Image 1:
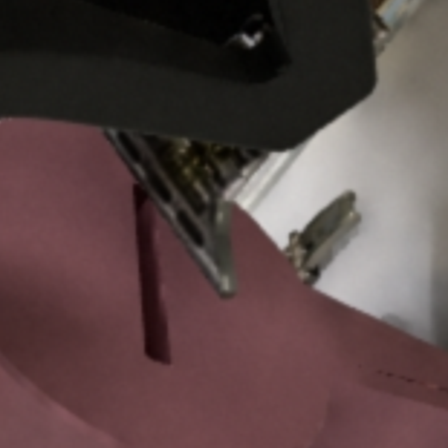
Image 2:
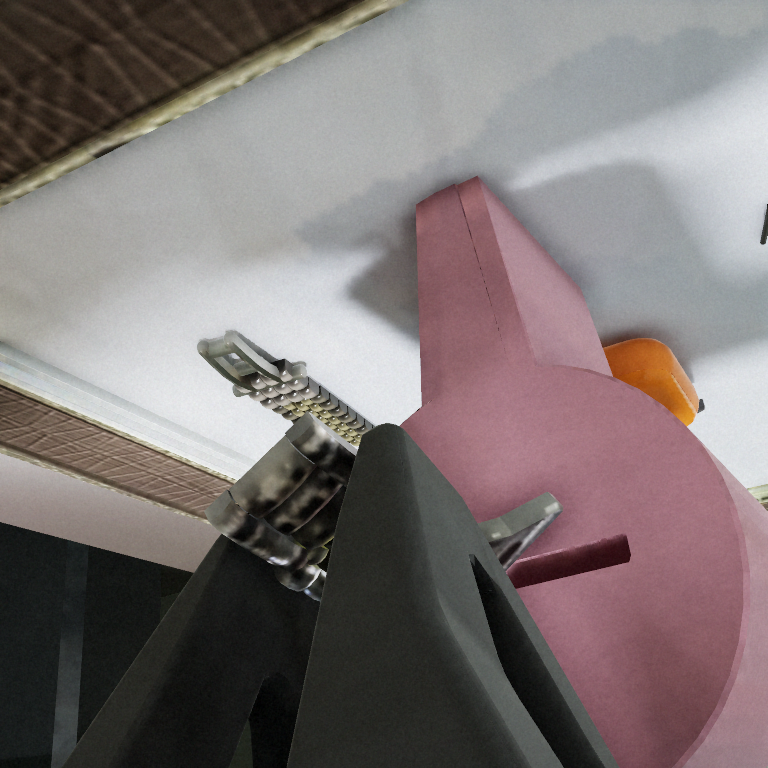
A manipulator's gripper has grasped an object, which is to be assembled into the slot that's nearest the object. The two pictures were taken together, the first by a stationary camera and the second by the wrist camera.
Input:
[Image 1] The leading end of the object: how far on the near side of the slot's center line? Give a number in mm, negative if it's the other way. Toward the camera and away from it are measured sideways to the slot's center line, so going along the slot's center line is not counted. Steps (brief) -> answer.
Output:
Image 1: leading end at (155, 202), slot at (149, 262)
Image 2: leading end at (469, 598), slot at (506, 577)
Let g be the gap along the axis, d the offset away from image 1's camera, and s the offset to the right in image 1
s ≈ -3.8 mm
In image 1 it looks 6.1 mm out along the axis: 0.85 g + 0.53 d + 0.01 s = 6.1
In image 2 it looks 3.4 mm out along the axis: 0.46 g + 0.88 d + 0.07 s = 3.4
Solving: g = 6.9 mm, d = 0.6 mm
=> -0.6

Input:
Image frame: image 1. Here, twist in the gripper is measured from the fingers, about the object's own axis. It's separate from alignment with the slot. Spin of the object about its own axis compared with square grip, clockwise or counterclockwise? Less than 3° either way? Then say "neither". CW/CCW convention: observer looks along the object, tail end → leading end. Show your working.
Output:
Across its leading end, its midline runs from (96, 120) to (224, 299)
Square in the fingers, that would run from (123, 130) to (196, 293)
So it's rolled about 19° counterclockwise
=> Counterclockwise

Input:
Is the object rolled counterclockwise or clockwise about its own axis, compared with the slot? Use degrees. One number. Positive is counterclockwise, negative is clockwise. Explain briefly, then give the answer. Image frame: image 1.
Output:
Across its leading end, its midline runs from (96, 120) to (224, 299)
Matched to the slot, that would run from (143, 141) to (171, 282)
So it's rolled about 32° counterclockwise
=> 32

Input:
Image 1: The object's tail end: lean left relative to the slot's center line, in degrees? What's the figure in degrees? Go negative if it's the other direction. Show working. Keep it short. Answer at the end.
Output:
Leading end at (155, 202)
10 mm back along its center line: (205, 144)
If it were straight, that would be at (197, 143)
The difference has a component of 6.6 px right
At about 7.84 px/mm, that's 6.6 / 7.84 = 0.8 mm
Its tail end leans asin(0.8 / 10) = 5° that way, so its leading end points left
=> -5

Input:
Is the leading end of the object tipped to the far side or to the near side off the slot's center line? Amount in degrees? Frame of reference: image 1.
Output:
7° to the near side

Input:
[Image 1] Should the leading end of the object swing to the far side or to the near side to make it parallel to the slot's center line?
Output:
Far side
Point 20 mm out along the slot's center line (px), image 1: (234, 144)
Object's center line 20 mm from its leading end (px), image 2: (363, 549)
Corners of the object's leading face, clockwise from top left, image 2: (552, 495), (566, 509), (388, 697), (378, 679)
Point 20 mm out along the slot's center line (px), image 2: (426, 547)
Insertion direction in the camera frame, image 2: [0.55, 0.33, 0.77]
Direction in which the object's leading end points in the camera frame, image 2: [0.62, 0.42, 0.66]
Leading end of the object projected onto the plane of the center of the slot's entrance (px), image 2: (495, 605)
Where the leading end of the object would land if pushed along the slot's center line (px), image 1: (127, 242)

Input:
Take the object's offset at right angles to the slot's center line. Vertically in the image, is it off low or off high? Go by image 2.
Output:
Low

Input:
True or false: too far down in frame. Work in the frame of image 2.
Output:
True
